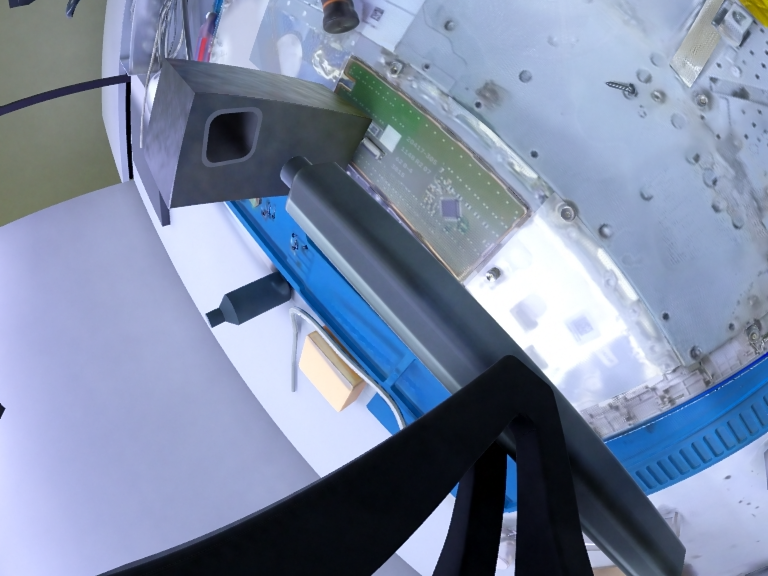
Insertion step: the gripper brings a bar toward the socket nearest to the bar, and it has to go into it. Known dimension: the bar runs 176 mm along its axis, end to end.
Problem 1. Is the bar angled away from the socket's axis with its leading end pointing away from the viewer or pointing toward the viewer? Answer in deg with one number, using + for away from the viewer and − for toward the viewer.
-1.8
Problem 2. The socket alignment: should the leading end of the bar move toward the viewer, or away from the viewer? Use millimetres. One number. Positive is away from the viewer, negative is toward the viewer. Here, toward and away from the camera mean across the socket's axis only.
-4.8
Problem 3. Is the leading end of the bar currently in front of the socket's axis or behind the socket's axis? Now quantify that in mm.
Behind, 4.8 mm
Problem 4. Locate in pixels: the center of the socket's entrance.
(231, 137)
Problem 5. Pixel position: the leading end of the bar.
(293, 168)
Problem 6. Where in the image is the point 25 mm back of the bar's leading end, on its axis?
(343, 220)
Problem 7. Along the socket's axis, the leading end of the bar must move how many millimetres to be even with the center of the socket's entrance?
26.3 mm
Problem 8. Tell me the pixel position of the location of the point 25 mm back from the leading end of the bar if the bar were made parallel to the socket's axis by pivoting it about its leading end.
(342, 219)
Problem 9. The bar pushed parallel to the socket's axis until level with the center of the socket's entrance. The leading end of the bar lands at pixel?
(255, 129)
